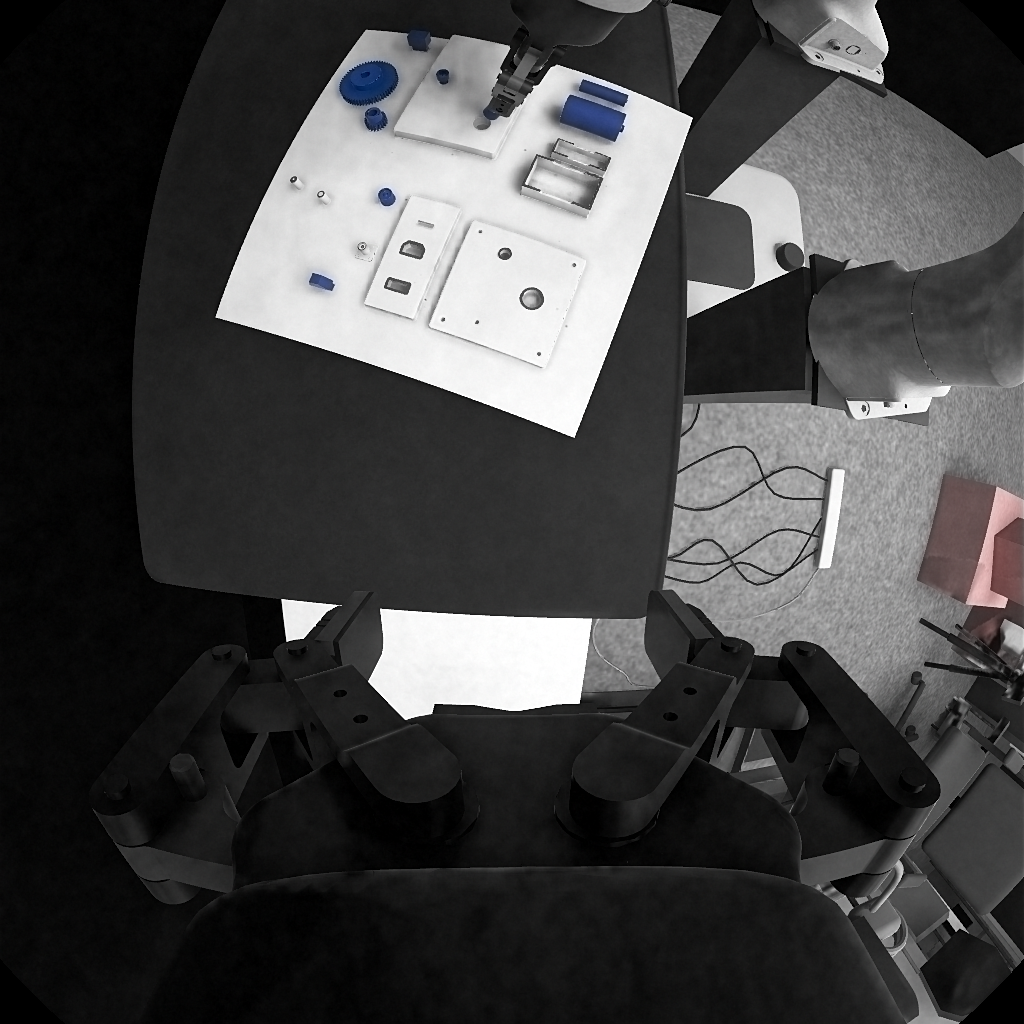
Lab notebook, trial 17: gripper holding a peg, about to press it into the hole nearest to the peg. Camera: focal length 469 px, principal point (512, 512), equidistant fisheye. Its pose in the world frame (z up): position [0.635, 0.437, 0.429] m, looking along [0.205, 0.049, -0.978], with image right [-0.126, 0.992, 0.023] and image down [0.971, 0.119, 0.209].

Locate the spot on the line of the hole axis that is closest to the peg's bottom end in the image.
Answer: (481, 119)

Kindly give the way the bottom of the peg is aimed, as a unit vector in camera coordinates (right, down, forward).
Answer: [-0.48, -0.21, 0.85]

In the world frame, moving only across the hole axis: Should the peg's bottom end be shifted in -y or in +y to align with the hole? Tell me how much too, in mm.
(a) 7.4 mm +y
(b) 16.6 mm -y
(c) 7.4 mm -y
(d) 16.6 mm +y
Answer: c

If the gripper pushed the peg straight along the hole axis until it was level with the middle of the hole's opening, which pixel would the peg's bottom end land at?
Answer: (490, 118)

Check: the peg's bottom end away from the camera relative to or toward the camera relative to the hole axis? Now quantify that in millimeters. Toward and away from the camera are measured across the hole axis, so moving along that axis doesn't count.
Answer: 6.3 mm away

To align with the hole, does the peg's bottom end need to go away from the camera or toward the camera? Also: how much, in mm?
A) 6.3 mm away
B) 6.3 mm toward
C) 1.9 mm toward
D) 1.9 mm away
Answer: B

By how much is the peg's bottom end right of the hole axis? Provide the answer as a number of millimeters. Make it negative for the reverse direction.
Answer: 8.6

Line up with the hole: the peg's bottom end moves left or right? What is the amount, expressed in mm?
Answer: 8.6 mm left

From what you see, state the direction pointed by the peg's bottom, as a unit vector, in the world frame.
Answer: [0.03, -0.46, -0.89]

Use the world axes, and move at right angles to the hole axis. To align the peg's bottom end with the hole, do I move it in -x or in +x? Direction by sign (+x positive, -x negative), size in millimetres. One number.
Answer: 7.7

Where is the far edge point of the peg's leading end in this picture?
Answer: (490, 107)

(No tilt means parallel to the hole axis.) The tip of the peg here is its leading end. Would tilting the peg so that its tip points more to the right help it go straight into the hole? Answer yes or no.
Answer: yes

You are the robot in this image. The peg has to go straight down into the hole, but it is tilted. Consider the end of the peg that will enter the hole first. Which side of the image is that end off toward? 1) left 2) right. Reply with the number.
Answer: 1

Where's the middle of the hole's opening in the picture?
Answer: (481, 123)

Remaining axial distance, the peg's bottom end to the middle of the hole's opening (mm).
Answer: 7.6 mm
